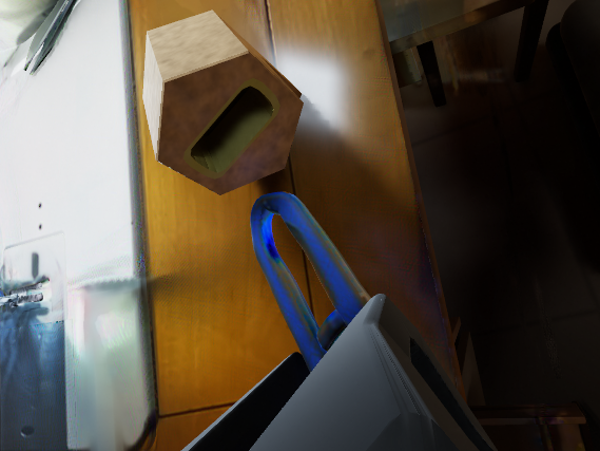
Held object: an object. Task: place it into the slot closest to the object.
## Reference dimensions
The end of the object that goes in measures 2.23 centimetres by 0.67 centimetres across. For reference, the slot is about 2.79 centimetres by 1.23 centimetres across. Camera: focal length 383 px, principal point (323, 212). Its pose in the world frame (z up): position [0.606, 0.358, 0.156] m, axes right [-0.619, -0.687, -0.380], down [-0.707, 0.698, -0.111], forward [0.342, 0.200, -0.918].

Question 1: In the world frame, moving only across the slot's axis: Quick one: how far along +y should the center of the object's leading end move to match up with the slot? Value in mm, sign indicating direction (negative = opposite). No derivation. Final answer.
-10
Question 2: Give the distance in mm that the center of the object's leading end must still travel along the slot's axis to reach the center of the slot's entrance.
10 mm
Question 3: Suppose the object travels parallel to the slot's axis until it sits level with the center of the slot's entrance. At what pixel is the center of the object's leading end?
(254, 181)
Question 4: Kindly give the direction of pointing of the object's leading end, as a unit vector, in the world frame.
[0.99, -0.11, -0.12]
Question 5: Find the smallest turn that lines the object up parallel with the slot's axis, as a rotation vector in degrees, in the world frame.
[3, 17, 6]
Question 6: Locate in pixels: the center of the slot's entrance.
(233, 131)
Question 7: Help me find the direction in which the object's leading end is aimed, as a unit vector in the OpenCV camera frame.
[-0.49, -0.76, 0.43]
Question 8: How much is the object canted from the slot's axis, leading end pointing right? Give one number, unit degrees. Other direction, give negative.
-1
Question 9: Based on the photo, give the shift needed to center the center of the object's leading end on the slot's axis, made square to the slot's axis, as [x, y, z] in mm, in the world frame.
[6.9, -9.6, 15.4]
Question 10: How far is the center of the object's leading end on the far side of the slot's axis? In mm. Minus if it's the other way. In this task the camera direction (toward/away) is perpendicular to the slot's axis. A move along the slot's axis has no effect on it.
19
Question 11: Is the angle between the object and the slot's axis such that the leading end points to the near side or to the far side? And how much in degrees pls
18 degrees to the near side
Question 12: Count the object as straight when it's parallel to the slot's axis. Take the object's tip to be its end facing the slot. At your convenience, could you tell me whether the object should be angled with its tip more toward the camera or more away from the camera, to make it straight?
Away
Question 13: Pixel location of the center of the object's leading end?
(263, 199)
